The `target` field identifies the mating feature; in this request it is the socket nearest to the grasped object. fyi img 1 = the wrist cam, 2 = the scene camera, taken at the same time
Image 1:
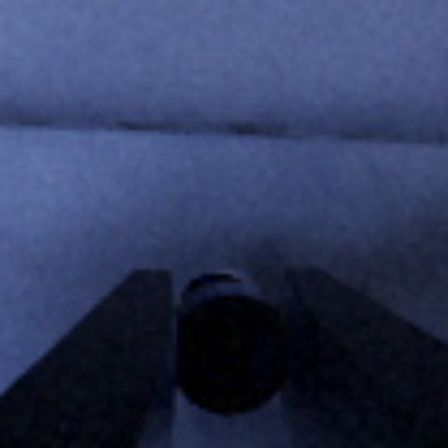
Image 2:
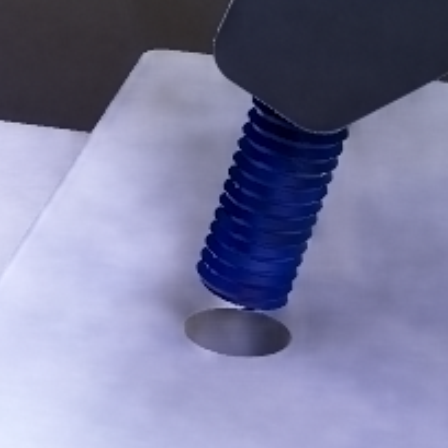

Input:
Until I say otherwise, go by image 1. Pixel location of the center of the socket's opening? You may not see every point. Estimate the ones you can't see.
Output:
(229, 304)
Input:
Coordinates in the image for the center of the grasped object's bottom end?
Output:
(210, 304)
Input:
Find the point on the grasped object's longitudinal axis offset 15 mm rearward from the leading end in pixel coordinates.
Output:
(220, 328)
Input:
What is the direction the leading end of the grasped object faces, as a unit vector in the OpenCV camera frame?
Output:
[0.00, -0.03, 1.00]
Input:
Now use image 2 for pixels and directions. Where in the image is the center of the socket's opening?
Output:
(237, 330)
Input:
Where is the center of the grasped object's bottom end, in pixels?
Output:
(240, 285)
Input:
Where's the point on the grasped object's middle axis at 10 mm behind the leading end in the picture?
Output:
(277, 180)
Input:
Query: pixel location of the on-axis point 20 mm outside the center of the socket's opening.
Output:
(264, 115)
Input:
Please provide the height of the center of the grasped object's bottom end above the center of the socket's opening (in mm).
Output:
5.7
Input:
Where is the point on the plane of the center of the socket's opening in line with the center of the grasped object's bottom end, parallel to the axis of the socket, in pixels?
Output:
(233, 345)
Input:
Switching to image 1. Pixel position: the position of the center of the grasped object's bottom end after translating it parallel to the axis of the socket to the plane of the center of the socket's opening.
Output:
(207, 304)
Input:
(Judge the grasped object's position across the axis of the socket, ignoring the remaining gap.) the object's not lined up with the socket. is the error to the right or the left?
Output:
to the left
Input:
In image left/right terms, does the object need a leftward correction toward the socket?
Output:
No
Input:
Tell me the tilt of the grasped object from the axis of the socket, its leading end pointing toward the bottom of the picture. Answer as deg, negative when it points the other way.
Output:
-11
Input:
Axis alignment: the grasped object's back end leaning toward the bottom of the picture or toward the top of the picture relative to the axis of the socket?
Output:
down
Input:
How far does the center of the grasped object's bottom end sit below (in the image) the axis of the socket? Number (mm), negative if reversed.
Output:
0.0
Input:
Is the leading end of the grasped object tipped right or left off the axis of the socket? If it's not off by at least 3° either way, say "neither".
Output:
neither
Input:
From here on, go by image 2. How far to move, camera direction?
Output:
2.9 mm away from the camera.
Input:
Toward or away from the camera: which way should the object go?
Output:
Away from the camera
